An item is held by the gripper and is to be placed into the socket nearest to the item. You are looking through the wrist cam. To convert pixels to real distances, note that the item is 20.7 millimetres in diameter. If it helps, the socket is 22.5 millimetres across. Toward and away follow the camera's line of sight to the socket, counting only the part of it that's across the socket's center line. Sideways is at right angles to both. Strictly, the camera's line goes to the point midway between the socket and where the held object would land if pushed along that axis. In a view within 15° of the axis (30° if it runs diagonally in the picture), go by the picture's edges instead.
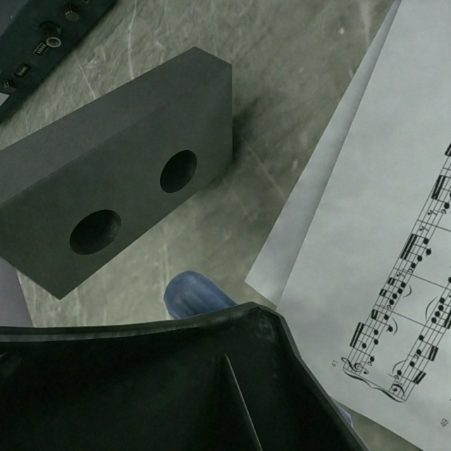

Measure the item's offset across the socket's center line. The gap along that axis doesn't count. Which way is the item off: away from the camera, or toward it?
away
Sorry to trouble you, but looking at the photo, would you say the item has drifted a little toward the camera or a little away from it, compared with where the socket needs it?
away
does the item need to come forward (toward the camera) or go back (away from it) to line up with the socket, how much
forward, 13 mm
